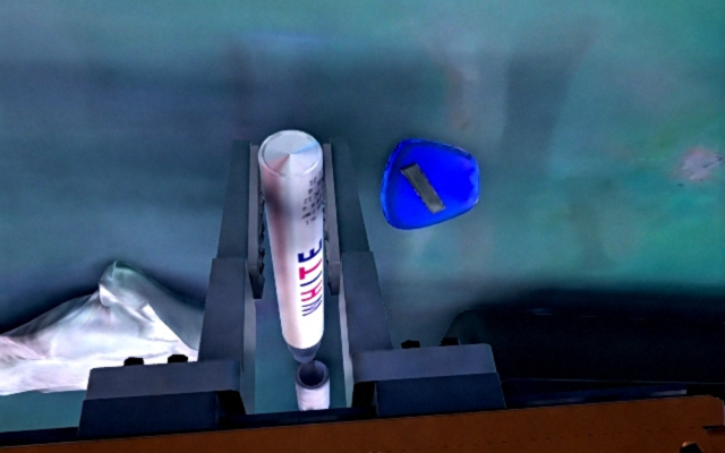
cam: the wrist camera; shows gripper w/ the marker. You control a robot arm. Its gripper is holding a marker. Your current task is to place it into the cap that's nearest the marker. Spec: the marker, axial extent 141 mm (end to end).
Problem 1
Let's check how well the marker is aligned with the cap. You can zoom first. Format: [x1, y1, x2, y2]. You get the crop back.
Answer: [250, 290, 370, 410]
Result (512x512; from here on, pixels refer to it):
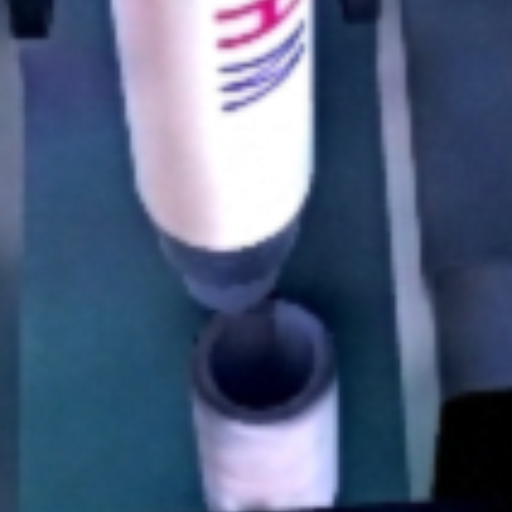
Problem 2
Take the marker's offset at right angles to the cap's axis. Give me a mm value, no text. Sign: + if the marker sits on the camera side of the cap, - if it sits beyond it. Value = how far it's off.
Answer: -2
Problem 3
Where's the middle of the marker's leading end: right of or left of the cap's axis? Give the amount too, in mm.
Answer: 2 mm left
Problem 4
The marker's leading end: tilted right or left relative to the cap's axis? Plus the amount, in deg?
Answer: 0.4 degrees left
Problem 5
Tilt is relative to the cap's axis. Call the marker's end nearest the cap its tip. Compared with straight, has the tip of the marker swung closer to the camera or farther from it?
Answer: farther
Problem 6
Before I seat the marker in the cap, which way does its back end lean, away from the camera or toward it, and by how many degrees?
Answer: Toward the camera, by 9.1 degrees.
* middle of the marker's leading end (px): [234, 308]
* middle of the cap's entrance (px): [262, 360]
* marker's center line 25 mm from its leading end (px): [227, 210]
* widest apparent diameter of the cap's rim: 108 px
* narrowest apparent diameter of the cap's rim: 96 px
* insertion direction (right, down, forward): [-0.02, 0.68, 0.73]
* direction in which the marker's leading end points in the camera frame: [-0.05, 0.56, 0.83]
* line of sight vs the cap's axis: 29.4 degrees
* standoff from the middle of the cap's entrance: 7 mm
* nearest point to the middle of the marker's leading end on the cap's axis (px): [259, 327]
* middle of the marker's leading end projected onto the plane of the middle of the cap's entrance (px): [236, 341]
